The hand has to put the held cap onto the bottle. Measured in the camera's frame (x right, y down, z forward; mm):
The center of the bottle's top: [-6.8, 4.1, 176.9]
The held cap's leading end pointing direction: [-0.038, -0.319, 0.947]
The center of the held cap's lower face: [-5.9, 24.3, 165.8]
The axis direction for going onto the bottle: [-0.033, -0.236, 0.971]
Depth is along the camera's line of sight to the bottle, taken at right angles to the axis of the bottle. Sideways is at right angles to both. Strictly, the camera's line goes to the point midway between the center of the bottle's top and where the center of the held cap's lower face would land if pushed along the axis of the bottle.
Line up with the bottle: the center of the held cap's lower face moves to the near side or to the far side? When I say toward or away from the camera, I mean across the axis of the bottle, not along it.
near side
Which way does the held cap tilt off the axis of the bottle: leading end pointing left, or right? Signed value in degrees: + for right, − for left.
-0.4
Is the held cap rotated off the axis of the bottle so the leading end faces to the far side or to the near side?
near side
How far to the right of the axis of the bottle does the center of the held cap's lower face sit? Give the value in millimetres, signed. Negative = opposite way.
+1
